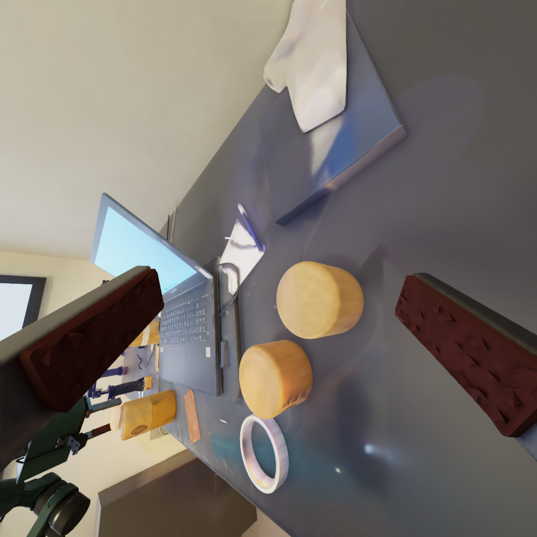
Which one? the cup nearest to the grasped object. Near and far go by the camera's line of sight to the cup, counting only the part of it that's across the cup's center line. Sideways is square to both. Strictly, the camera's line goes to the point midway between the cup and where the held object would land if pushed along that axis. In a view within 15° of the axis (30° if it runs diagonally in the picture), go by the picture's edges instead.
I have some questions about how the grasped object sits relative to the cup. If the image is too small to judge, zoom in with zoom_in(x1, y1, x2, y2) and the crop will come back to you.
zoom_in(70, 370, 170, 470)
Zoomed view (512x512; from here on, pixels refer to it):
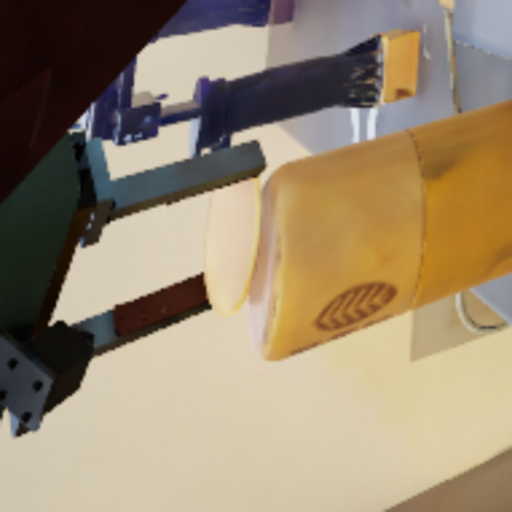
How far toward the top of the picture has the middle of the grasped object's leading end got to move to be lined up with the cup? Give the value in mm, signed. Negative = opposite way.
-18.9
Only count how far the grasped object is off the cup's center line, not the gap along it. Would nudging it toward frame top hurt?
Yes
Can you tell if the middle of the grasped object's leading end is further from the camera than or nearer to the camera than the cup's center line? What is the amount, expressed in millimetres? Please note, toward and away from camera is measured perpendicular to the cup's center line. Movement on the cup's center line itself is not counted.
Hard to tell from this view: probably between 3.0 mm nearer and 27.0 mm further. A closer look or another angle would help.
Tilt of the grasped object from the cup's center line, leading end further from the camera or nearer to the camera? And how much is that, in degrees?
further, 10°
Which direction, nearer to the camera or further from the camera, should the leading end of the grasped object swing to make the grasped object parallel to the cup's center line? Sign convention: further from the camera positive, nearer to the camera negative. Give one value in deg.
-10
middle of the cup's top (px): (260, 265)
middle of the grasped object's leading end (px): (235, 230)
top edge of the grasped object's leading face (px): (239, 151)
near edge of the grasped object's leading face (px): (262, 221)
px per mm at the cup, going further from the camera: 0.4
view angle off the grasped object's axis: 73°
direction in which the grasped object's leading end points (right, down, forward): [0.61, 0.19, 0.77]
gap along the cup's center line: 8.8 mm
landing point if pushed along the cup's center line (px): (256, 224)
